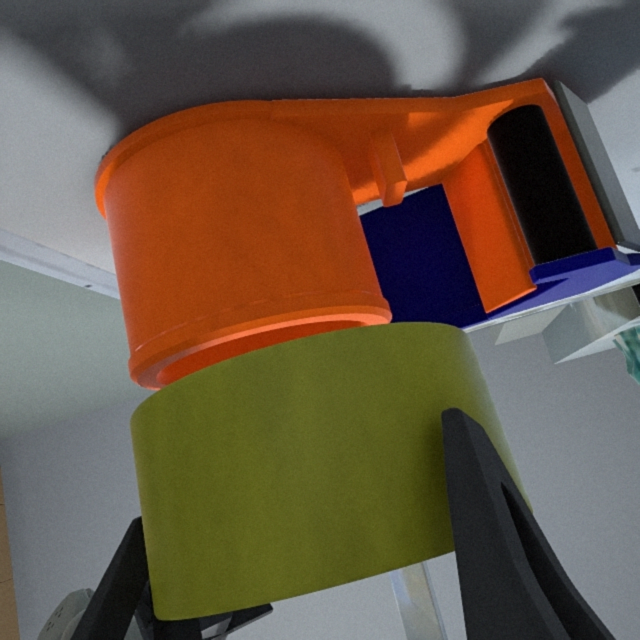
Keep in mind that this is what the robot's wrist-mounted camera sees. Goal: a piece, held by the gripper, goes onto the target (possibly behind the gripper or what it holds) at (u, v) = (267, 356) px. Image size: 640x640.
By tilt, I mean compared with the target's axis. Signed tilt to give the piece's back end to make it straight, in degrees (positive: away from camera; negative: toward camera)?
+6°

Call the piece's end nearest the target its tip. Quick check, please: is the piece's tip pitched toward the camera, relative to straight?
No

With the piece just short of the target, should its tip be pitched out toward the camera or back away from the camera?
Out toward the camera

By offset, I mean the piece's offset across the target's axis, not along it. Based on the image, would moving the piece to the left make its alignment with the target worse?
No

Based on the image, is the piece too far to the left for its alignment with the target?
No
